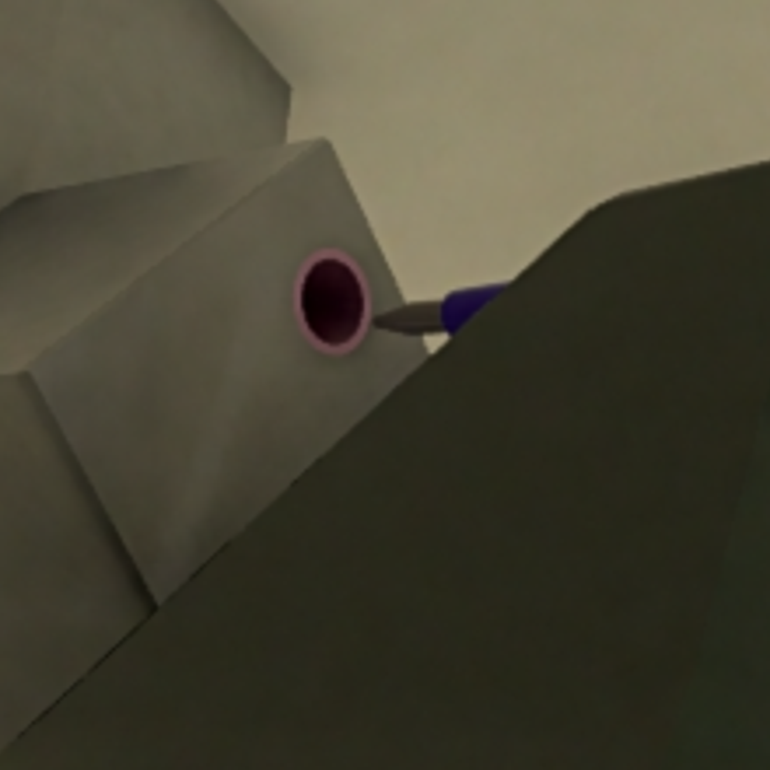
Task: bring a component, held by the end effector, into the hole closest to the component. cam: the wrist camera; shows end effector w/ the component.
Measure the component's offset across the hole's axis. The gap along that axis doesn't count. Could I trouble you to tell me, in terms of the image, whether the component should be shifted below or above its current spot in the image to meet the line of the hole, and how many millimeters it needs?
Above, 1.4 mm
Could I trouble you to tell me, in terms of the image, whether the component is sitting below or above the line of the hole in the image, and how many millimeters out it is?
Below, 1.4 mm
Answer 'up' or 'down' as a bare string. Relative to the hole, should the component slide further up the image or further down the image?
up
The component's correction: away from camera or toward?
Away from the camera.
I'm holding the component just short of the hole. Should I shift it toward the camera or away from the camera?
I should shift it away from the camera.
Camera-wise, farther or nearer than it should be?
Nearer
